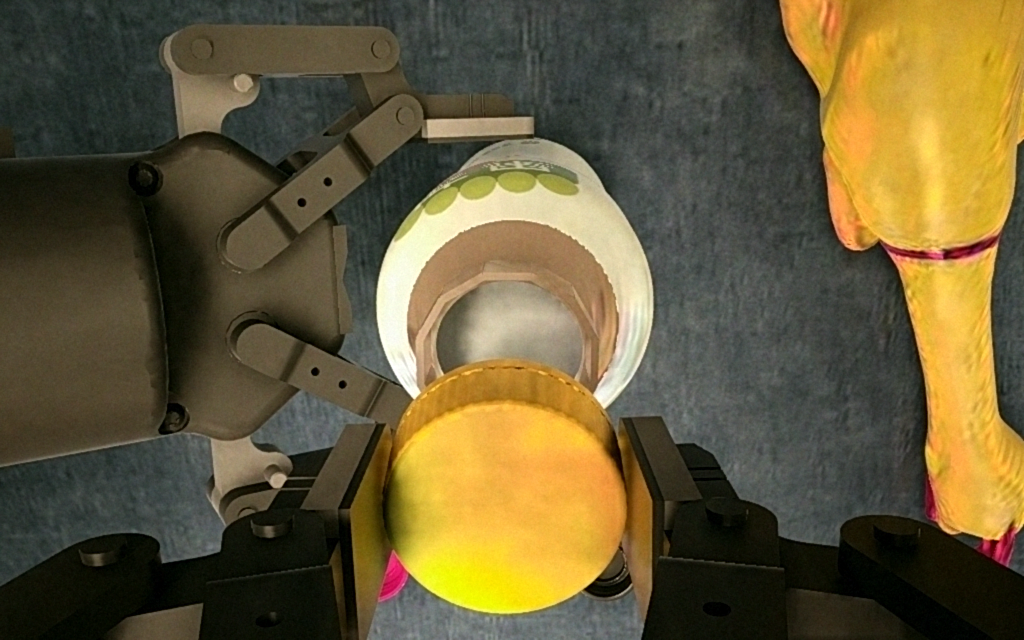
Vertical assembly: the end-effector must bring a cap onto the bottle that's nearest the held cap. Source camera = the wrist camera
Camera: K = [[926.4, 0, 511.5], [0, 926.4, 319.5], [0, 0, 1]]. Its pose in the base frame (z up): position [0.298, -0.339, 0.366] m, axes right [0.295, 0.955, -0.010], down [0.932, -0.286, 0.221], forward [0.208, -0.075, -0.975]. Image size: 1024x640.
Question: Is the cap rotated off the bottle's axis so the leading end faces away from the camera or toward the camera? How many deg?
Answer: 7.5° toward
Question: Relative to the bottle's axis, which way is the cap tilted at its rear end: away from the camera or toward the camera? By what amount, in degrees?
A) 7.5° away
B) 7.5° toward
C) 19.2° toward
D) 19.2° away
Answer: A
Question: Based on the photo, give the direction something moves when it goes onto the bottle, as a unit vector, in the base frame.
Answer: [0.00, 0.00, -1.00]
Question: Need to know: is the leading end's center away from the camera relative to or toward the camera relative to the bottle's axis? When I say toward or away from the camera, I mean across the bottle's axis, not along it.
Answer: Away
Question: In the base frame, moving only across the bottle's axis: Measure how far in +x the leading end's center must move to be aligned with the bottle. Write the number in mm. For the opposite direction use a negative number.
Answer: -14.4
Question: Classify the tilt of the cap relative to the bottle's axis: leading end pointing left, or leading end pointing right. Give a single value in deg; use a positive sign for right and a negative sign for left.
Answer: -0.5
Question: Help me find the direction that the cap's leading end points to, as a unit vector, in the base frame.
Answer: [-0.13, 0.04, -0.99]
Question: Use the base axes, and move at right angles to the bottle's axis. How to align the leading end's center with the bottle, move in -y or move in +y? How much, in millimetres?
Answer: 4.6 mm +y
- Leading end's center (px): (506, 462)
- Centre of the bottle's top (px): (507, 362)
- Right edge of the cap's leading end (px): (619, 467)
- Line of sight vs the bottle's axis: 15.4°
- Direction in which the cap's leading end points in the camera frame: [0.01, -0.35, 0.94]
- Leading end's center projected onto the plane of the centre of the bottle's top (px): (506, 442)
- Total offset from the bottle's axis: 15.1 mm
